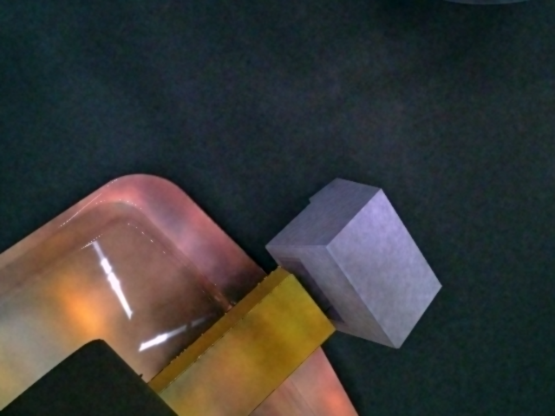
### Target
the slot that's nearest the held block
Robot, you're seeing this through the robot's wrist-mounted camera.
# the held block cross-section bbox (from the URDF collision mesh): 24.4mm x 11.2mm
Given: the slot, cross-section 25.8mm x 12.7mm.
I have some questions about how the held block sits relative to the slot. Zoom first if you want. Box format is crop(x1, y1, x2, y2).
crop(140, 176, 380, 416)
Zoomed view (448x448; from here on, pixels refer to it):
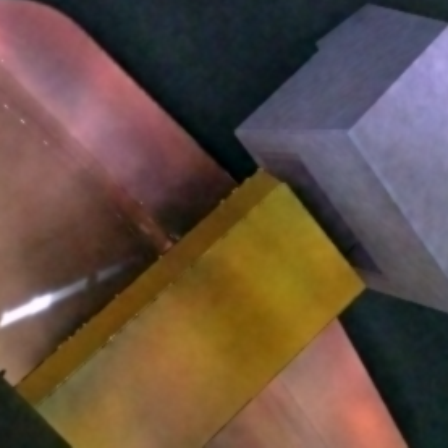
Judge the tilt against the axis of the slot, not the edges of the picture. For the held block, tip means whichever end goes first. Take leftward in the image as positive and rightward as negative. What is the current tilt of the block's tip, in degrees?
-5°
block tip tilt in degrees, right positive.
5
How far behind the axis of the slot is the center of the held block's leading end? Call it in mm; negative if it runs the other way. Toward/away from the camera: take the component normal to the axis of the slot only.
-2.3
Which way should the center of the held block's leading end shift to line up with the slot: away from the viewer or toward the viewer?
away
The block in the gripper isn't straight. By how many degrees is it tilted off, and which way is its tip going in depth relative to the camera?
13°, tip toward the camera
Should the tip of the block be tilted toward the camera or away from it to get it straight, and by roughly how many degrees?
Away from the camera, 13°
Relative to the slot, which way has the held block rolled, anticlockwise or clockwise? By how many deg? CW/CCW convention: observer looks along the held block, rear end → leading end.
1° clockwise
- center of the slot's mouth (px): (321, 215)
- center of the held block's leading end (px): (313, 225)
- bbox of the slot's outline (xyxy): [262, 157, 383, 274]
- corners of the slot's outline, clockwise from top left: (262, 157), (300, 160), (383, 274), (339, 263)
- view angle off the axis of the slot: 69°
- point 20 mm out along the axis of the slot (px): (243, 301)
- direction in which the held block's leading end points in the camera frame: [0.75, -0.63, 0.21]
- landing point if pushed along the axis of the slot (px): (325, 212)
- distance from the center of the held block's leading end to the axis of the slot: 2.3 mm
